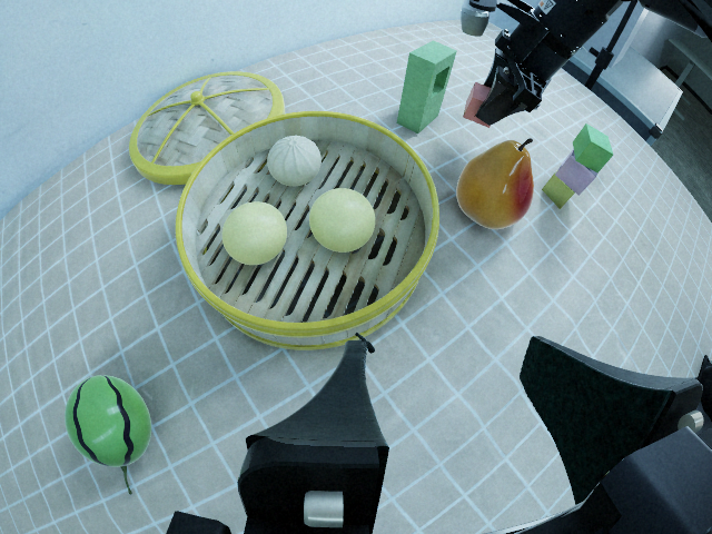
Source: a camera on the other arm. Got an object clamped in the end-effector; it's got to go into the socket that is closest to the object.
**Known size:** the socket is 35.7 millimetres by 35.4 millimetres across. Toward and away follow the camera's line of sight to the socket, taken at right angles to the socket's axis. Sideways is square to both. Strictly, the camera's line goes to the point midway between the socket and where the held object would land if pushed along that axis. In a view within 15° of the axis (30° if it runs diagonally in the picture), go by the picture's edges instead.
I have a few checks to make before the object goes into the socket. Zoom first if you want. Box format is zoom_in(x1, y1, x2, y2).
zoom_in(390, 30, 510, 150)
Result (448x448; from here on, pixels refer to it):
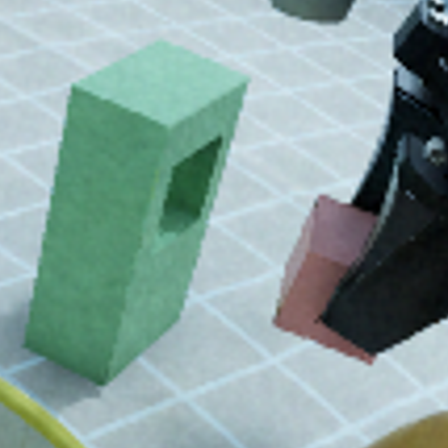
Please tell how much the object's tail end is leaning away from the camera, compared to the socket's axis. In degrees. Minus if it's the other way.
18
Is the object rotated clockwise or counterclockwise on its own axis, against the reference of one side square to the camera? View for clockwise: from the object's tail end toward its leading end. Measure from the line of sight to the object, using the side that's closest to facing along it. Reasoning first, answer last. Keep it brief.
Across its leading end, its midline runs from [277, 295] to [313, 219]
Square to the camera, that would run from [276, 306] to [313, 210]
So it's rolled about 36° counterclockwise
Answer: counterclockwise
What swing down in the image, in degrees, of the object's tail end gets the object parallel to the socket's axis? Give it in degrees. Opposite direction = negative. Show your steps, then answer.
Leading end at [295, 258]
10 mm back along its center line: [324, 270]
If it were straight, that would be at [323, 273]
The difference has a component of 3.4 px up in the image
At about 3.02 px/mm, that's 3.4 / 3.02 = 1.1 mm
Its tail end leans asin(1.1 / 10) = 6° that way, so its leading end points down in the image
Answer: 6
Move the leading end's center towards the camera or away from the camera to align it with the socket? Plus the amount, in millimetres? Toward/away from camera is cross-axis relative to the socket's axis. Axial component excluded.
Can't tell exactly from this view: somewhere between 18.0 mm towards and 1.0 mm away. I'd look again from closer, or from another side.
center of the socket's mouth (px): [187, 194]
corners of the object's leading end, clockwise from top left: [318, 191], [308, 249], [270, 326], [283, 265]
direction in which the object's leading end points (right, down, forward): [-0.94, -0.34, 0.04]
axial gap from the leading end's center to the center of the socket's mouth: 37.7 mm
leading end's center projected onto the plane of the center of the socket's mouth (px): [191, 205]
